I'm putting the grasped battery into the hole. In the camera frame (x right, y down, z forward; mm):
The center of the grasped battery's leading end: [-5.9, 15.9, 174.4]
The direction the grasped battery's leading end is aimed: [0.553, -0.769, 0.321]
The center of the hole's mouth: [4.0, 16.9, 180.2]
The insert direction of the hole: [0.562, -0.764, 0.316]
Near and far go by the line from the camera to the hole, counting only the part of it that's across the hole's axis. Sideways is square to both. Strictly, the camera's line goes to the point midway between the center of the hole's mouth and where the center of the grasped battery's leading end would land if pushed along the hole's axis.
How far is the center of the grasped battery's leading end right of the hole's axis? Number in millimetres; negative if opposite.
-8
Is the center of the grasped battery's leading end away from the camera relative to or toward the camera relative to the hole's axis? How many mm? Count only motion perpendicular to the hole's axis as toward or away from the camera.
Toward, 4 mm
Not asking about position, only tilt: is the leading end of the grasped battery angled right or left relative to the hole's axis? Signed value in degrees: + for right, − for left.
-1
